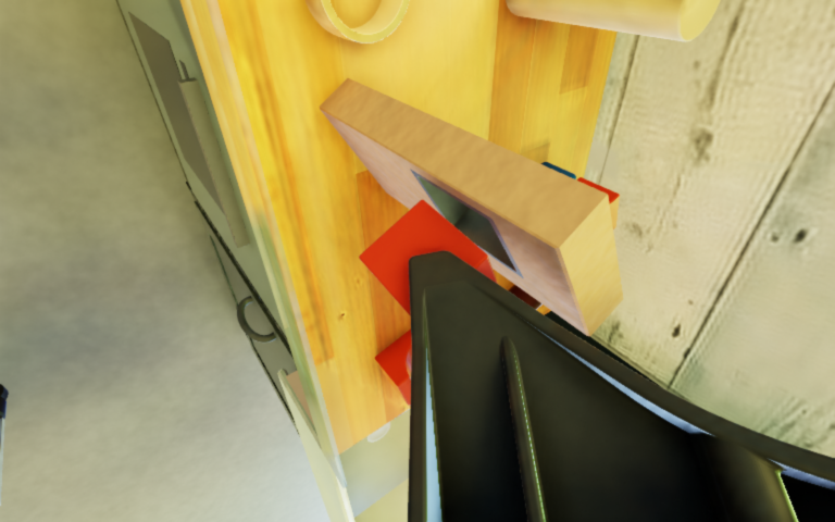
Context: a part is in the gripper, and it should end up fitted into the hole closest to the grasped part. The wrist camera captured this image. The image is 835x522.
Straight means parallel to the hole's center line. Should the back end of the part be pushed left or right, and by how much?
Right, 5°

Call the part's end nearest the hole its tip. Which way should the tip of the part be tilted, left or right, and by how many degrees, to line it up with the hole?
Left, 5 degrees

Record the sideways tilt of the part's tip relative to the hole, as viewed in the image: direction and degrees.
Right, 5°

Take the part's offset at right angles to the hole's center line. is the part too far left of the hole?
no

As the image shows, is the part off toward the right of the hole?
Yes

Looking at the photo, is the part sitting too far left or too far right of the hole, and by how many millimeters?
Too far right, 4.3 mm

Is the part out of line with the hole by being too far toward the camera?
Yes

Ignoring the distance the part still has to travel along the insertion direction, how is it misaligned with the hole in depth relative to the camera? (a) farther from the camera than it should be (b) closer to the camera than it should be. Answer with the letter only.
b
